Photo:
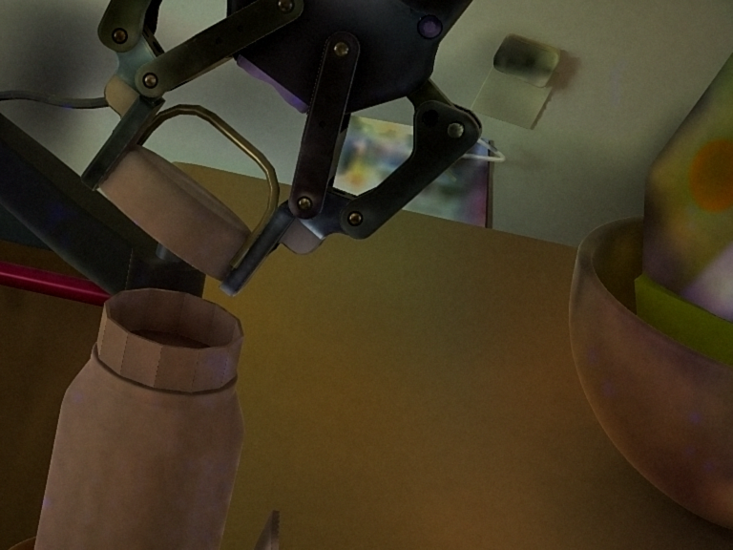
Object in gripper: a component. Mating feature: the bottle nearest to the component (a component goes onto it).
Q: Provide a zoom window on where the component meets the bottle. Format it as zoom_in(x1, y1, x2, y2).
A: zoom_in(0, 10, 400, 410)
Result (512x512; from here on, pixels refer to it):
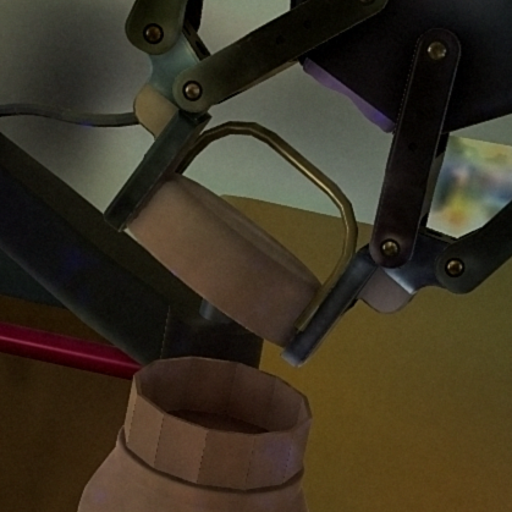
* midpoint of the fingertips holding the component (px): [196, 300]
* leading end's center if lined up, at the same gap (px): [245, 288]
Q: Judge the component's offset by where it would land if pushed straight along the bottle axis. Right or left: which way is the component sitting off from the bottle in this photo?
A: left
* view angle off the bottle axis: 67°
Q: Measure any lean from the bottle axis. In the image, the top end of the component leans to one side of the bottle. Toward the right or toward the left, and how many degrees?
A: Toward the right, 26°
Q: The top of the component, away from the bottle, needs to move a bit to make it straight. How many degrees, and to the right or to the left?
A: 26° to the left
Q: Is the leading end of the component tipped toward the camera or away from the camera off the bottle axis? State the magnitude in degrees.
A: toward, 14°
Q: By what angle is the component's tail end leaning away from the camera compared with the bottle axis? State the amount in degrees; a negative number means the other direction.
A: 14
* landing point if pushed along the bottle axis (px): [186, 392]
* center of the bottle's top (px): [223, 395]
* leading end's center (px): [207, 284]
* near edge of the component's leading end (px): [213, 305]
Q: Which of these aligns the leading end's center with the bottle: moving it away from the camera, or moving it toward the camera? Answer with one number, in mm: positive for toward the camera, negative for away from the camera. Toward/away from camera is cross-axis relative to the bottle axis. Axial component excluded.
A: -3
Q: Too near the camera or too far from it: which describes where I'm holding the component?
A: Too near the camera.
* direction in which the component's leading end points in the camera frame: [-0.62, 0.78, 0.09]
